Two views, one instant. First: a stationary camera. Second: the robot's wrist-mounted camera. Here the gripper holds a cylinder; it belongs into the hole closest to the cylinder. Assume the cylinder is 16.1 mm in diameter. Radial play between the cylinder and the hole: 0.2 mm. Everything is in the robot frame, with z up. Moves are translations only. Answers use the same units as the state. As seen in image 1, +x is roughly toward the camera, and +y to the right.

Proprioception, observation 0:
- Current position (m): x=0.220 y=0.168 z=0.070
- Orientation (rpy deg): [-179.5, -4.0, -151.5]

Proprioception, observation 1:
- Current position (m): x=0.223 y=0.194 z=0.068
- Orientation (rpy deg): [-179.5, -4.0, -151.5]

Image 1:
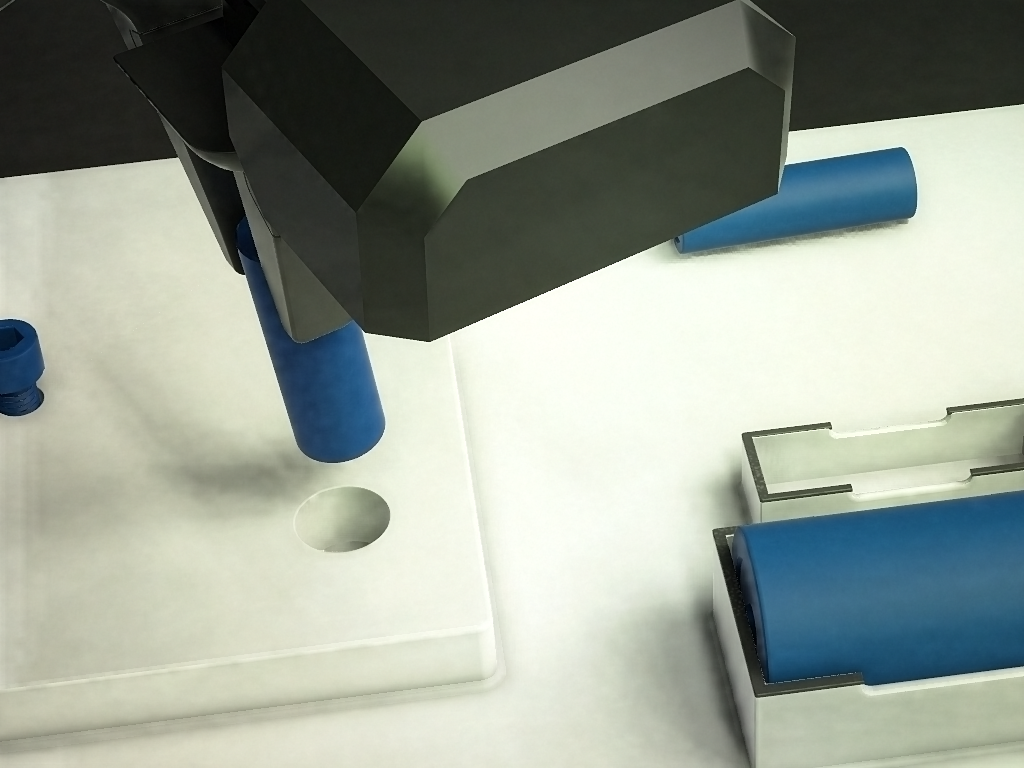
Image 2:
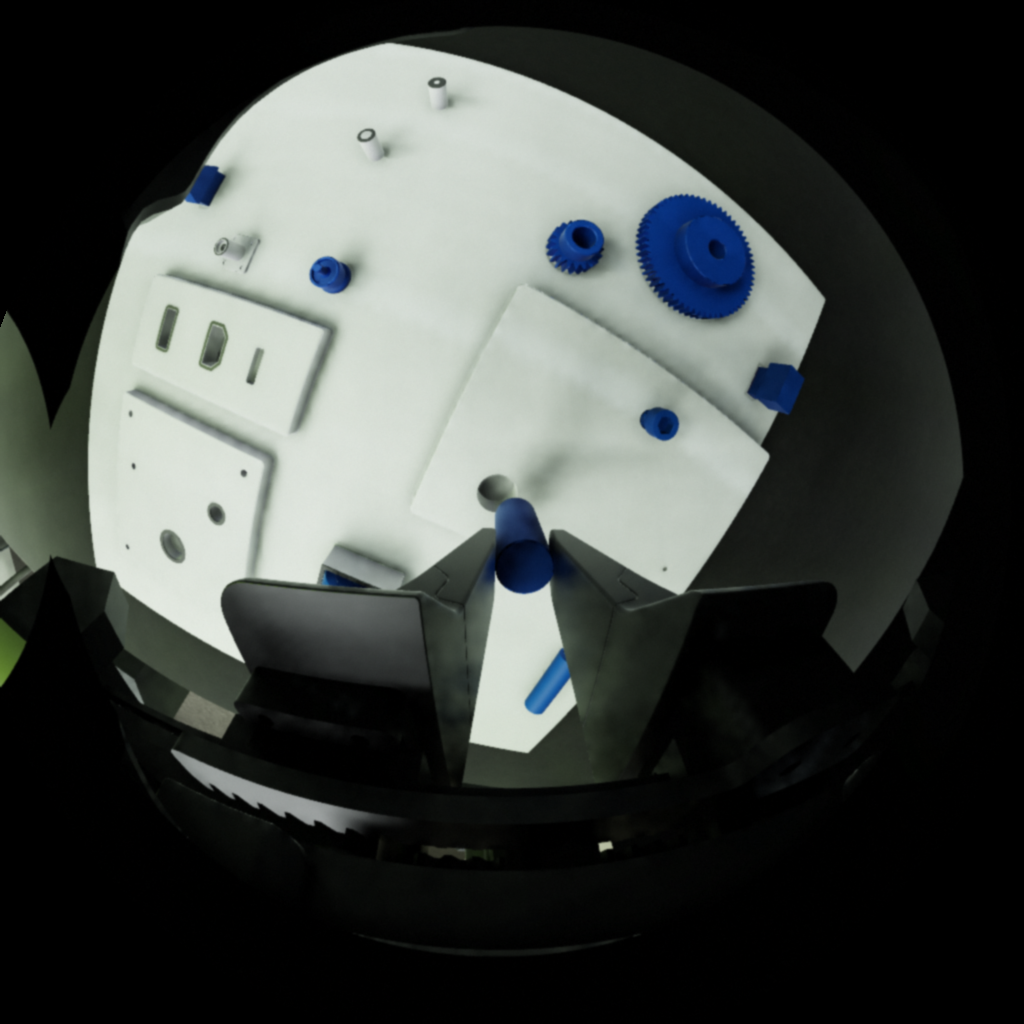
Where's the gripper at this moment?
x=0.223 y=0.194 z=0.068

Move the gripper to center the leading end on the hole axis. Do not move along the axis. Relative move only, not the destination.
x=0.008 y=-0.001 z=0.000

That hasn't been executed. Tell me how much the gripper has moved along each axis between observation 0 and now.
x=0.003 y=0.026 z=-0.002
